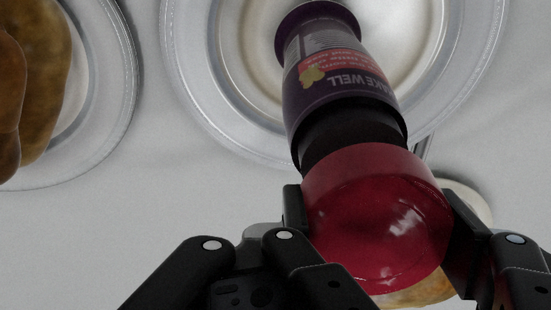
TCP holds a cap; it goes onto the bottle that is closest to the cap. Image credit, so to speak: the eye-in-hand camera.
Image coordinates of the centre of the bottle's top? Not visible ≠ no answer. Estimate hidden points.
(354, 164)

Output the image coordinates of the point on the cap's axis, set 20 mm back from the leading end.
(376, 240)

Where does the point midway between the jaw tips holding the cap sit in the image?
(363, 208)

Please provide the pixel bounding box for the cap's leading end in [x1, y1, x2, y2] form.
[295, 141, 436, 256]

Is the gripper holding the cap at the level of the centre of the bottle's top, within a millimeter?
no

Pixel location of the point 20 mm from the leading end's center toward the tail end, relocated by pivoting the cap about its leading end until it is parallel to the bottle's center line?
(379, 247)

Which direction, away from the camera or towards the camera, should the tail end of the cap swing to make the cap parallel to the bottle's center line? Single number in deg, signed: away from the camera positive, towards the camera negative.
10

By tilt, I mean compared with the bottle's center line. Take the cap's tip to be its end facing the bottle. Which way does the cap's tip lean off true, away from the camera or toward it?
Away
